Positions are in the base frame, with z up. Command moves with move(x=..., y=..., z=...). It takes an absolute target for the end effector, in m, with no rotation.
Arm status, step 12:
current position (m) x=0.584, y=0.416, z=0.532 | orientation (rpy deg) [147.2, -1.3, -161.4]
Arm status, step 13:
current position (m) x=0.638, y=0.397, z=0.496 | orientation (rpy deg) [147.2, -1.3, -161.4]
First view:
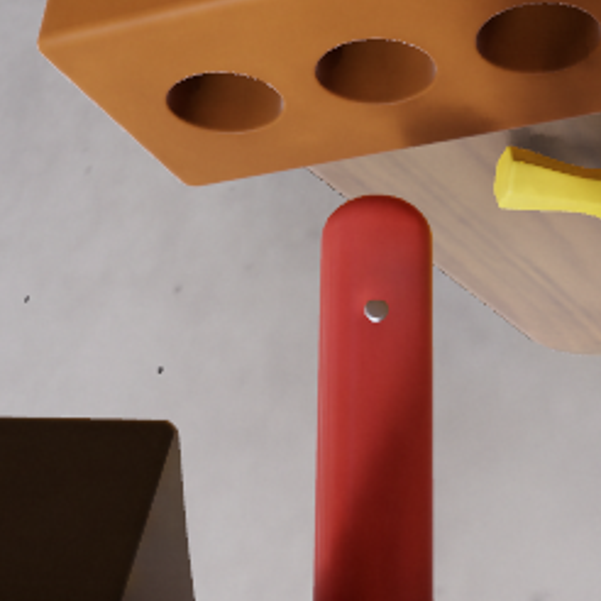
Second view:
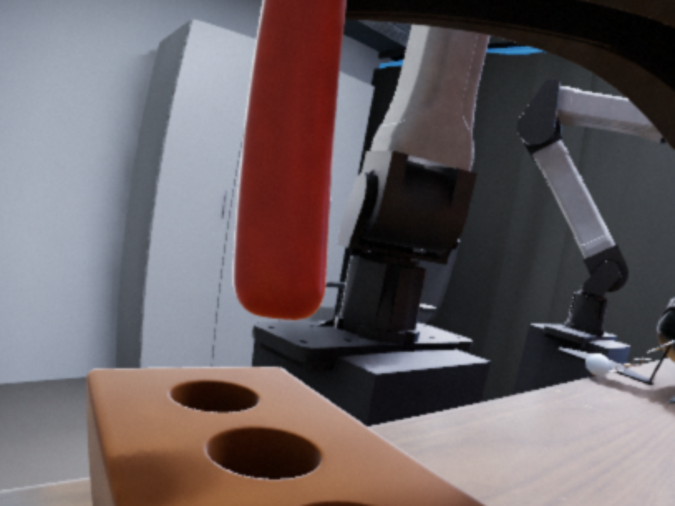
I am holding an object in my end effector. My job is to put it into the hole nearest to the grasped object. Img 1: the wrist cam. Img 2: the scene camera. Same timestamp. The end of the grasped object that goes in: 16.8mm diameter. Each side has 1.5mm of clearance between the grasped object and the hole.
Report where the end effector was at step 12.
x=0.584, y=0.416, z=0.532
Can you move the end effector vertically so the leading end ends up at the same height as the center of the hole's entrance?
move(x=0.638, y=0.397, z=0.473)
